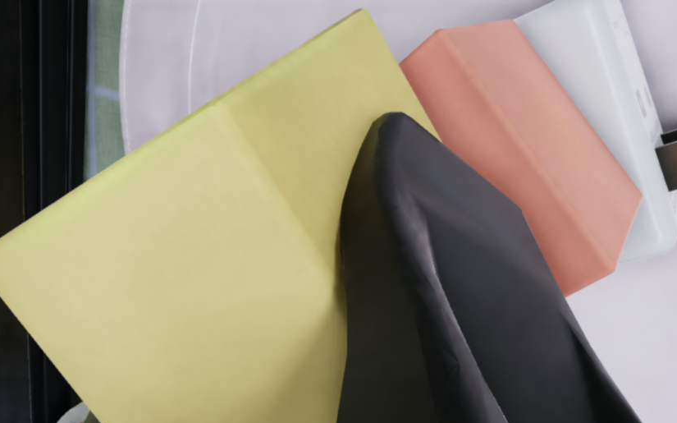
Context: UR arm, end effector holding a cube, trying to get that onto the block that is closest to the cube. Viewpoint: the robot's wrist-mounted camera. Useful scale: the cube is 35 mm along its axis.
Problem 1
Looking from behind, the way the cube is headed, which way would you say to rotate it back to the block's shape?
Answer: Counterclockwise.

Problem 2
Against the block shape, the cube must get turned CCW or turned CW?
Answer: CCW

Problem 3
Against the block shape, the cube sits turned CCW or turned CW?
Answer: CW

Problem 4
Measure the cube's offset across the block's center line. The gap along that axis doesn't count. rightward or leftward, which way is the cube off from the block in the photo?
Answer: leftward

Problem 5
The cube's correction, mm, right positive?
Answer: 10 mm

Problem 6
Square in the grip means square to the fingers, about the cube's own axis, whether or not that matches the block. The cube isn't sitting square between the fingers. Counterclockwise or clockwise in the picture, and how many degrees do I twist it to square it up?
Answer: Counterclockwise, 11.3°

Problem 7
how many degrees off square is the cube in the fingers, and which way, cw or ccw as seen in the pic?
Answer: 11.3° cw

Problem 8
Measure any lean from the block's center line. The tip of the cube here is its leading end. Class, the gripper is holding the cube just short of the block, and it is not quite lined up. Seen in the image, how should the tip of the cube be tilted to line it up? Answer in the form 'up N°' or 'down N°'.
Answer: down 8.8°

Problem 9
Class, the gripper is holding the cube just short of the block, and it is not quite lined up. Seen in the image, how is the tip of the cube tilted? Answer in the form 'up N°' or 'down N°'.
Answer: up 8.8°

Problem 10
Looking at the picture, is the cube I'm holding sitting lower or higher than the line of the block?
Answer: higher

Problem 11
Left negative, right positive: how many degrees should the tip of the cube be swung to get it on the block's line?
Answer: 7.0°

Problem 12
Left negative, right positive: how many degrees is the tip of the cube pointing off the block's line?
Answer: -7.0°

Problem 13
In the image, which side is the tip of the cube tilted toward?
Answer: Left
